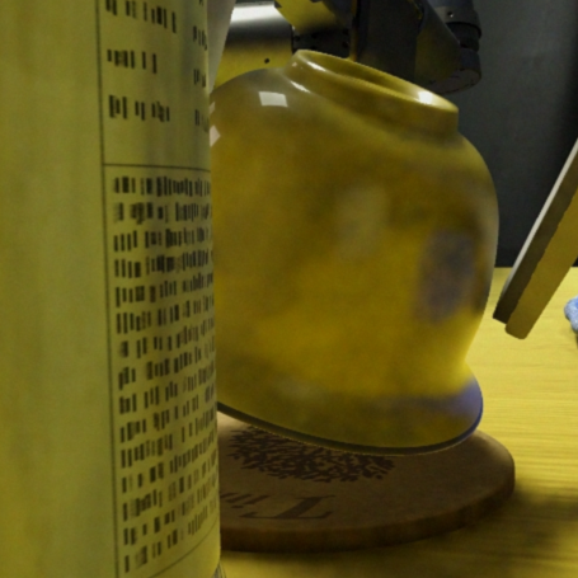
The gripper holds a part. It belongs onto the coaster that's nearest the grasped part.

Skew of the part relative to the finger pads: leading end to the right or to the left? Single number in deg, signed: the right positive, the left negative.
0
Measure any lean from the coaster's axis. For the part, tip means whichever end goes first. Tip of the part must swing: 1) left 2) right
2
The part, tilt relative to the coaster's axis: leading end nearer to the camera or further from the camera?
Further
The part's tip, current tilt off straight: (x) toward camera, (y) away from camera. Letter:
y
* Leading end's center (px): (281, 325)
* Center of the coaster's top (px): (288, 448)
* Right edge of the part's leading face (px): (475, 388)
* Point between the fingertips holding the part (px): (331, 227)
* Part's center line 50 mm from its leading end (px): (367, 108)
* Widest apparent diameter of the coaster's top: 445 px
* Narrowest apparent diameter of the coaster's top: 129 px
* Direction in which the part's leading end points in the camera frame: [-0.31, 0.87, 0.37]
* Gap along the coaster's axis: 27.2 mm
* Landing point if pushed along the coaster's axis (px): (283, 448)
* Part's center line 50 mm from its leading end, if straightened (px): (277, 93)
